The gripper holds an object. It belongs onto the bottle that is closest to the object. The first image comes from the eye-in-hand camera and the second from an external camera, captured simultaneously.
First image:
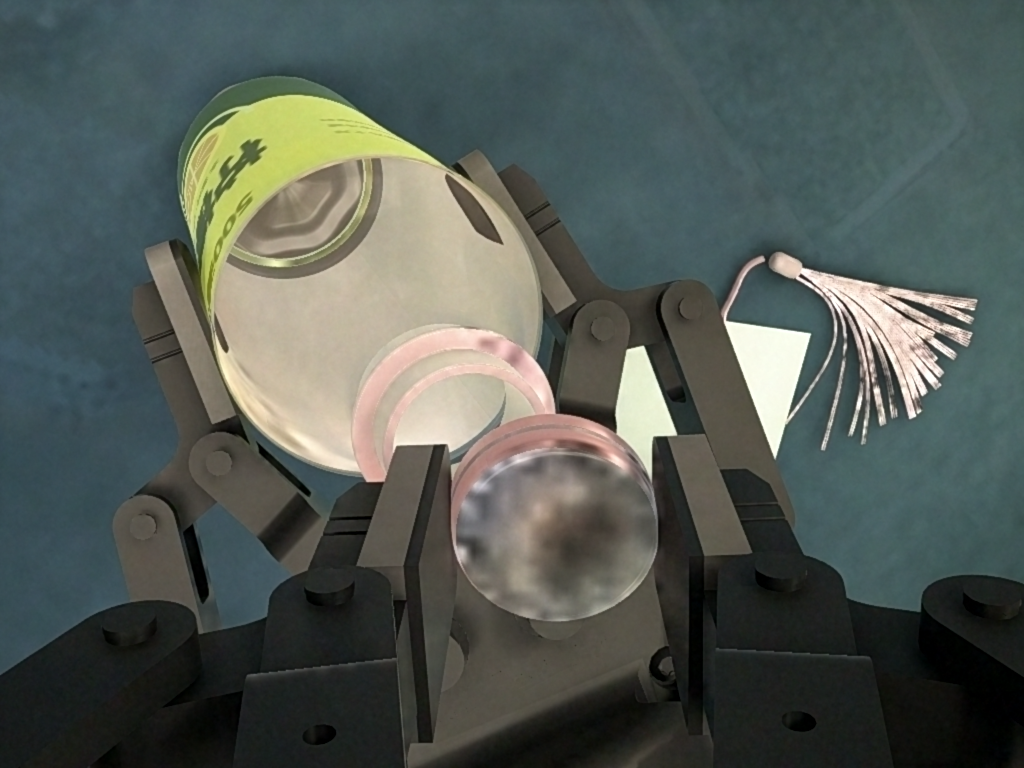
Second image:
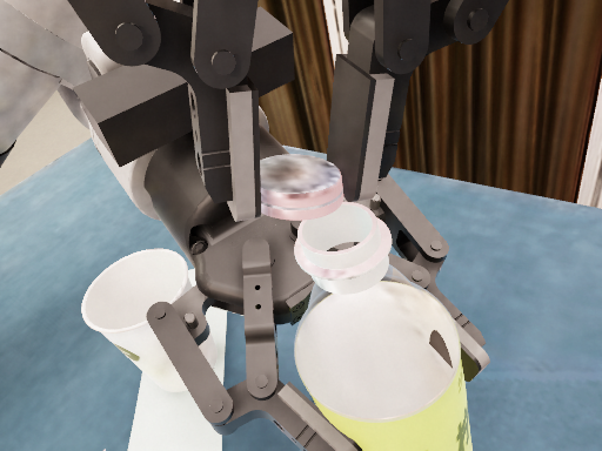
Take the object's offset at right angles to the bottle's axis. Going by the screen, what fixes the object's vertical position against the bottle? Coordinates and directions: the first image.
Bring it higher
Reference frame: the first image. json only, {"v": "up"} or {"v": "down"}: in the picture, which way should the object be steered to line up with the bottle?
{"v": "up"}
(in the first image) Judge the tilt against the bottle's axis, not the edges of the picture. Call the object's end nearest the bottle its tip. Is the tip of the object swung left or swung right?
It's swung right.
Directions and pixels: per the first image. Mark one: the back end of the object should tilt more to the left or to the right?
right
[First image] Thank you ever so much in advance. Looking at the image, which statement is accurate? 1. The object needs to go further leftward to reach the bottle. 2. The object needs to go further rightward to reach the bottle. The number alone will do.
1
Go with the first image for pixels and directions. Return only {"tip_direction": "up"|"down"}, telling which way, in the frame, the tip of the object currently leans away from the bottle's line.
{"tip_direction": "up"}
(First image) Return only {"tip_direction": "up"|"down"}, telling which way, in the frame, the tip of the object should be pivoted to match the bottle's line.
{"tip_direction": "down"}
